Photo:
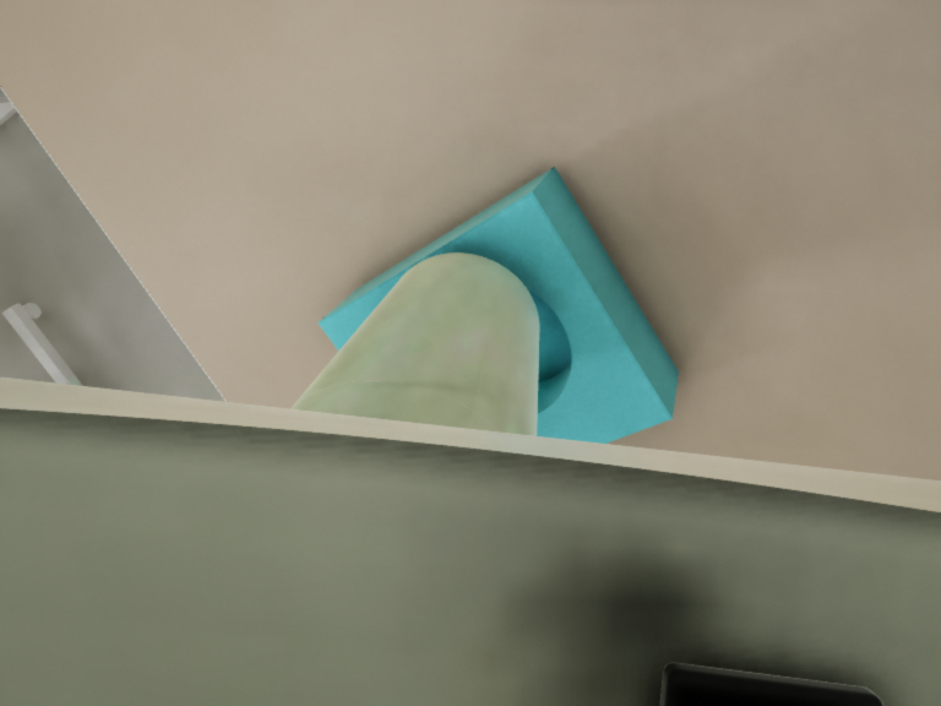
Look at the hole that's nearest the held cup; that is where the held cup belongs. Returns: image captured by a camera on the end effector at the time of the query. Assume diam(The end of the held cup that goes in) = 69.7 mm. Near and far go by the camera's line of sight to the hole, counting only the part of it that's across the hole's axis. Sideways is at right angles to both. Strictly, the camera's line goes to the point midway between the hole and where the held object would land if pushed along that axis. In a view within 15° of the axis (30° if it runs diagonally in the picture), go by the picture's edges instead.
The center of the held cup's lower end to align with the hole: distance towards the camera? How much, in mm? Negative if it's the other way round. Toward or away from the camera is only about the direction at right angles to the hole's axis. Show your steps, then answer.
Leading end at x=463, y=322, hole at x=491, y=352
Gap along the axis ≈ 11.6 mm
Pushed straight in, it lands at x=472, y=311
Its miss has a component of 22.8 px closer to the camera
Scale that way ≈ 1.92 px/mm
Offset = 22.8 / 1.92 = 11.9 mm
Answer: -11.9
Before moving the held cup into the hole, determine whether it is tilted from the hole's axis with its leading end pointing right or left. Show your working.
Leading end at x=463, y=322
50 mm back along its center line: x=439, y=385
If it were straight, that would be at x=420, y=379
The difference has a component of 19.2 px right
At about 2.73 px/mm, that's 19.2 / 2.73 = 7.0 mm
Its rear end leans asin(7.0 / 50) = 8° that way, so its leading end points left
Answer: left
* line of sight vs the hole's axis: 32 degrees
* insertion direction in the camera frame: [0.31, -0.46, 0.84]
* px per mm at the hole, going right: 2.2
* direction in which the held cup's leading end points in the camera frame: [0.17, -0.50, 0.85]
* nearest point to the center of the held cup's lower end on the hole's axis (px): x=483, y=364
